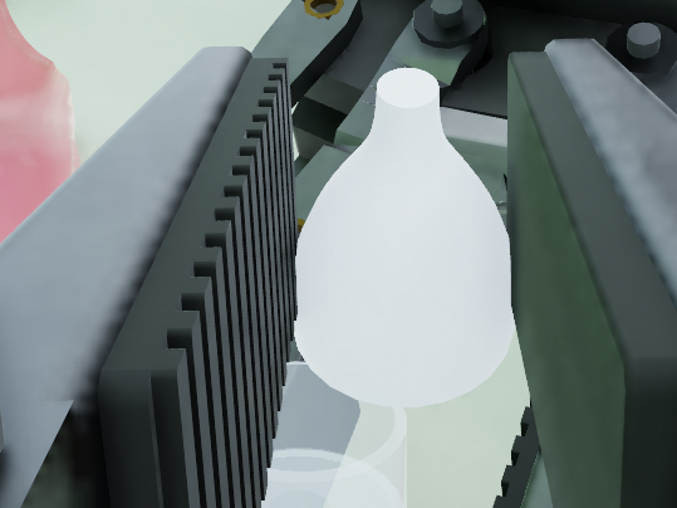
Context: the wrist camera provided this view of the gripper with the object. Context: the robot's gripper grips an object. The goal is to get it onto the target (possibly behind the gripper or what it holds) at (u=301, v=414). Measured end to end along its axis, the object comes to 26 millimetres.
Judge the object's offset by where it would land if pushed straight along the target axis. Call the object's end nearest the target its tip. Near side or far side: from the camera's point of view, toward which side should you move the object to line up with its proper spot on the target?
Near side
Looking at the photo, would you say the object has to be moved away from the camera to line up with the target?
No
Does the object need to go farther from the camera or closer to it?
Closer to the camera, by 1 mm.
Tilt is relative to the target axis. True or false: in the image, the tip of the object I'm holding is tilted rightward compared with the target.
True
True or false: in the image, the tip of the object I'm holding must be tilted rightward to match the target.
False
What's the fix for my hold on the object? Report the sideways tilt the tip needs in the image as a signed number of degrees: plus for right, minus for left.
-1.9°
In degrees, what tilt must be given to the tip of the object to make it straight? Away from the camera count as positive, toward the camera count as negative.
-18.3°
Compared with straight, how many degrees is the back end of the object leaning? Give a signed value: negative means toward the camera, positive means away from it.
-18.3°
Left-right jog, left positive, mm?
9 mm
